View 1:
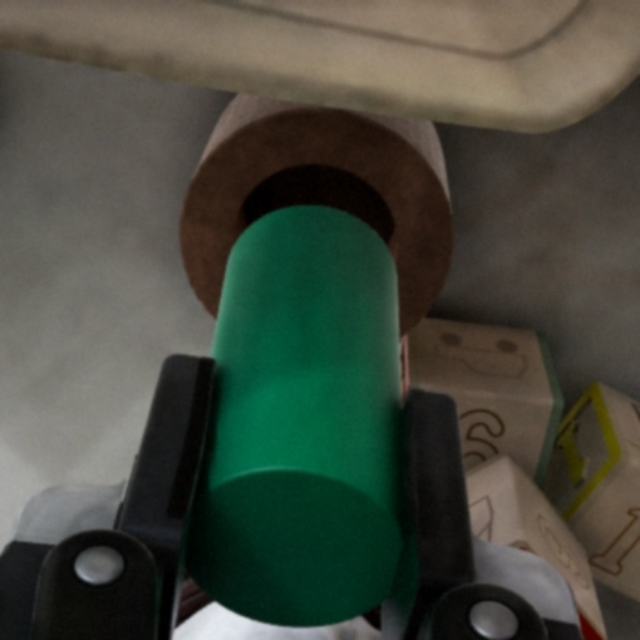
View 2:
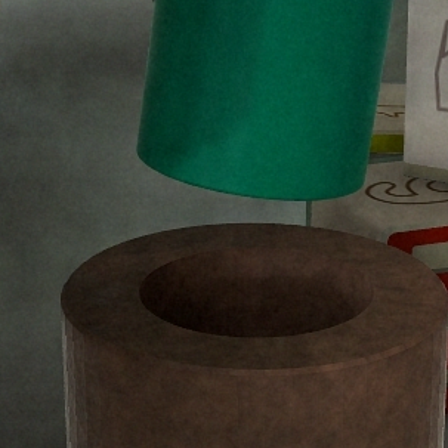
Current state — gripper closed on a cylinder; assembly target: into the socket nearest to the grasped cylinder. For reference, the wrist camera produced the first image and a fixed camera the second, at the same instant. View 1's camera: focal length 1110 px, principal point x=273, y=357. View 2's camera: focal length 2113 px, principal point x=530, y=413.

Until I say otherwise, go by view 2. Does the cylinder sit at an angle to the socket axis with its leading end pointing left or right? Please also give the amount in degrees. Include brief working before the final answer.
Leading end at x=251, y=167
20 mm back along its center line: x=272, y=8
If it were straight, that would be at x=251, y=9
The difference has a component of 21.3 px right
At about 8.36 px/mm, that's 21.3 / 8.36 = 2.5 mm
Its back end leans asin(2.5 / 20) = 7° that way, so its leading end points left
=> left, 7 degrees
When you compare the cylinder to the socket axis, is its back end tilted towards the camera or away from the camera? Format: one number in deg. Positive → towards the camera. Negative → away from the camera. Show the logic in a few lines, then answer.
Leading end at x=251, y=167
20 mm back along its center line: x=272, y=8
If it were straight, that would be at x=251, y=9
The difference has a component of 3.6 px away from the camera
At about 2.22 px/mm, that's 3.6 / 2.22 = 1.6 mm
Its back end leans asin(1.6 / 20) = 5° that way, so its leading end points towards the camera
=> -5
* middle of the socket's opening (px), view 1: x=315, y=244
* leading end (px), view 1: x=311, y=279
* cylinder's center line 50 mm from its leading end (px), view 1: x=294, y=492
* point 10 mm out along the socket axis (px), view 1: x=311, y=267
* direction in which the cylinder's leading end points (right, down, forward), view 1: [0.07, -0.61, 0.79]
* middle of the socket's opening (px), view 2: x=257, y=290
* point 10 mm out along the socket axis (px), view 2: x=257, y=216
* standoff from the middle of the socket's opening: 16.5 mm
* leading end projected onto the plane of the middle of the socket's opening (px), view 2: x=251, y=290
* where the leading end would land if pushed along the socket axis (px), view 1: x=316, y=241
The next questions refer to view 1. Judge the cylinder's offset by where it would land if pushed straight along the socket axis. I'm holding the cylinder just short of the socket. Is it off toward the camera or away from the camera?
It's off toward the camera.
